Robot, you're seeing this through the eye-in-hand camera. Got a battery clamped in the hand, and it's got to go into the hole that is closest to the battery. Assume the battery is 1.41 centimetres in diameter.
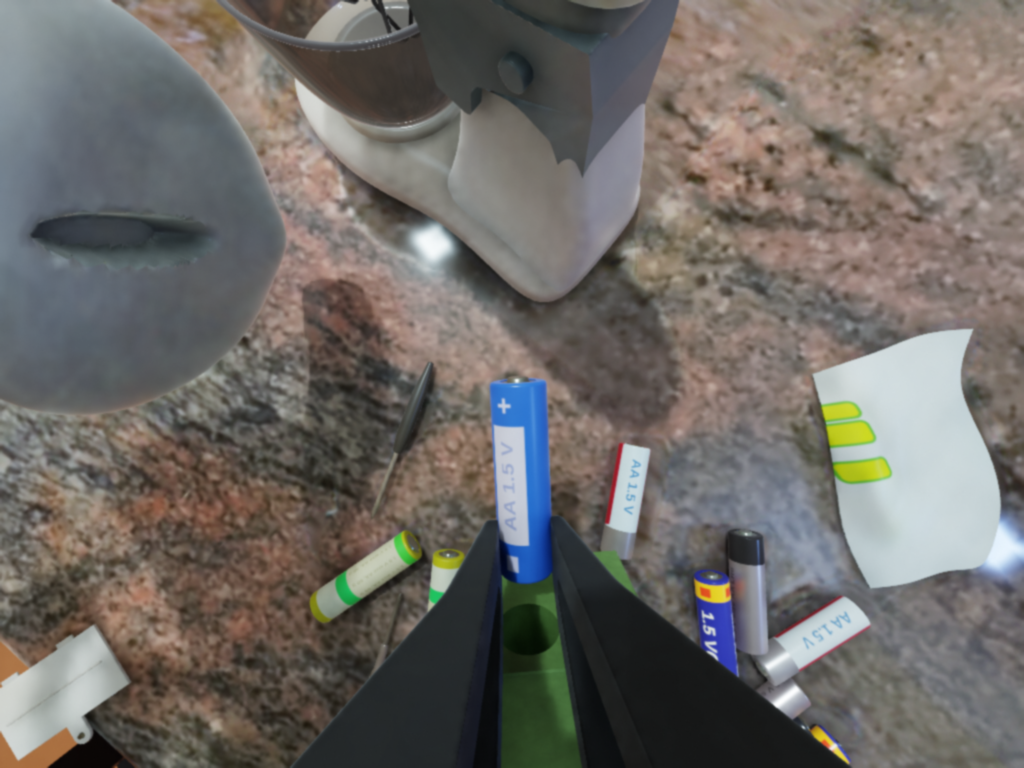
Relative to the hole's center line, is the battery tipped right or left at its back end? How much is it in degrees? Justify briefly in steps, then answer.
Leading end at (526, 570)
50 mm back along its center line: (517, 378)
If it were straight, that would be at (516, 383)
The difference has a component of 1.6 px right
At about 4.18 px/mm, that's 1.6 / 4.18 = 0.4 mm
Its back end leans asin(0.4 / 50) = 0° that way
=> 0 deg

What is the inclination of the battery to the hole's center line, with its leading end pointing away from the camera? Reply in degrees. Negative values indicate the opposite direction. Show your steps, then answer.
Leading end at (526, 570)
50 mm back along its center line: (517, 378)
If it were straight, that would be at (516, 383)
The difference has a component of 5.8 px farther from the camera
At about 0.94 px/mm, that's 5.8 / 0.94 = 6.2 mm
Its back end leans asin(6.2 / 50) = 7° that way, so its leading end points closer to the camera
=> -7

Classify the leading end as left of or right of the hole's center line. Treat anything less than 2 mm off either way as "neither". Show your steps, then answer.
Leading end at (526, 570), hole at (528, 627)
Gap along the axis ≈ 18.5 mm
Pushed straight in, it lands at (529, 629)
Its miss has a component of 1.2 px right
Scale that way ≈ 3.69 px/mm
Offset = 1.2 / 3.69 = 0.3 mm
=> neither

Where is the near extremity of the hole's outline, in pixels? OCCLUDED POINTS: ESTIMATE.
(529, 655)

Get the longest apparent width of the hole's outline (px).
62 px

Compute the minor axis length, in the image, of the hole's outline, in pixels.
51 px

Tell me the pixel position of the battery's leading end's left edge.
(499, 571)

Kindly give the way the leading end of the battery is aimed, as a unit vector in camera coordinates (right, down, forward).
[0.05, 0.99, 0.11]

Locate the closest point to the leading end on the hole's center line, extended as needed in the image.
(525, 568)
